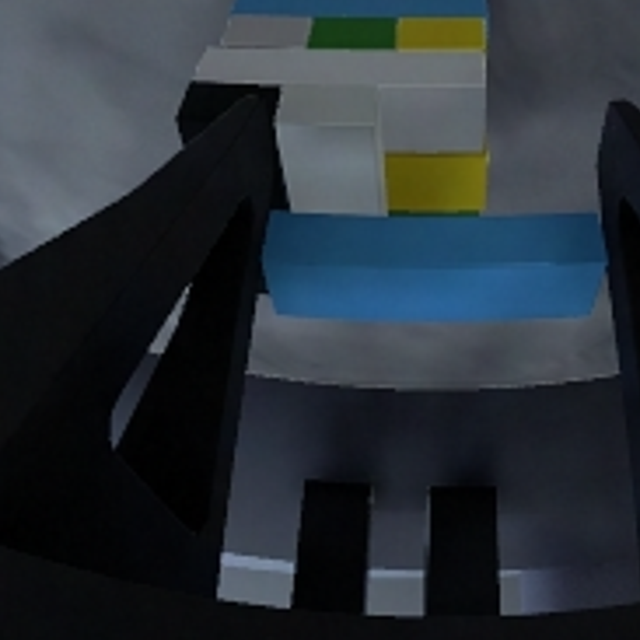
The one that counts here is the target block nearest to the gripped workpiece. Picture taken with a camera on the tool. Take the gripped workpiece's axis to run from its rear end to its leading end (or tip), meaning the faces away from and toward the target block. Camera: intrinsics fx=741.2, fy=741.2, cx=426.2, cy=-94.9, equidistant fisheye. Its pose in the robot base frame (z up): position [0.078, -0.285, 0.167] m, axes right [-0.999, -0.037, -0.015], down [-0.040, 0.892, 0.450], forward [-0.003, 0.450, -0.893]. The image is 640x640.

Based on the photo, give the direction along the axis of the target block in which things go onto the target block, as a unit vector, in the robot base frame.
[0.00, 0.00, -1.00]

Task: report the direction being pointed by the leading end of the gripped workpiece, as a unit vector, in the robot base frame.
[0.01, 0.00, -1.00]

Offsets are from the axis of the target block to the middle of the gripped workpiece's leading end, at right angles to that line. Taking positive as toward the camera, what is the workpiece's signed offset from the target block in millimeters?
+8 mm

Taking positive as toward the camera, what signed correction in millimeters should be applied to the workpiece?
-8 mm

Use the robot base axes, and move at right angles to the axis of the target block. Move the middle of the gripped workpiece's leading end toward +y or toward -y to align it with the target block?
+y

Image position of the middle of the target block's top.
(436,185)

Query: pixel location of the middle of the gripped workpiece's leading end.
(433,245)

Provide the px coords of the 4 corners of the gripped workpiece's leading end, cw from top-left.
(270,208), (598,209), (582,268), (283,268)

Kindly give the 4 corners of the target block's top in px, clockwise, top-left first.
(381,155), (489,154), (486,212), (387,213)

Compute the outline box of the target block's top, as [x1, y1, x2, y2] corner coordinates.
[381, 154, 489, 213]

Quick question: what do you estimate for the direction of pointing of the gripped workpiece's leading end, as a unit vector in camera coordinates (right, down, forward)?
[0.00, -0.45, 0.89]

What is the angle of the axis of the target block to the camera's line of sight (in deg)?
48.4°

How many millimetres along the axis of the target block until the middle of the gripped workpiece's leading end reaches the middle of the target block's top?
21 mm

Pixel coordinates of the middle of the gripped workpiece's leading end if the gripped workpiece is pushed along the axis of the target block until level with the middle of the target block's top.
(434,156)
